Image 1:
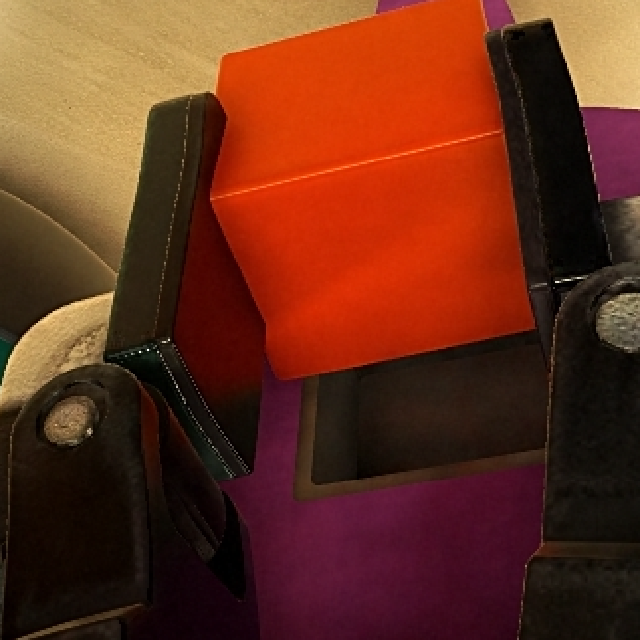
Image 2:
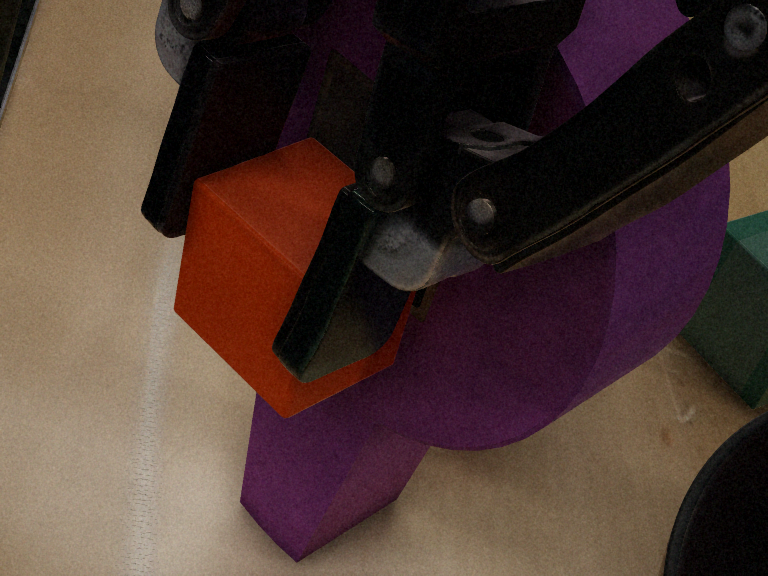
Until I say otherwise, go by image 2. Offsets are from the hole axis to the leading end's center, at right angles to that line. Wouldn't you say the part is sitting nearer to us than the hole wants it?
No

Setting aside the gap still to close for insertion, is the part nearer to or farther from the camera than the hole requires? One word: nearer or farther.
farther

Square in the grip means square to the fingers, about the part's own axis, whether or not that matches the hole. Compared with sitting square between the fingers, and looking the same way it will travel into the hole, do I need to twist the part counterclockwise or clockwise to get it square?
clockwise

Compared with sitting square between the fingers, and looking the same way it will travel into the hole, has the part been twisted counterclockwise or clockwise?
counterclockwise

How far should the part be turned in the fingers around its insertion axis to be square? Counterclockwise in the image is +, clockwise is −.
-3°

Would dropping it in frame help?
No

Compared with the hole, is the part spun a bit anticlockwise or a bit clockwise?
anticlockwise

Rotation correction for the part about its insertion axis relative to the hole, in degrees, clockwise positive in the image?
+3
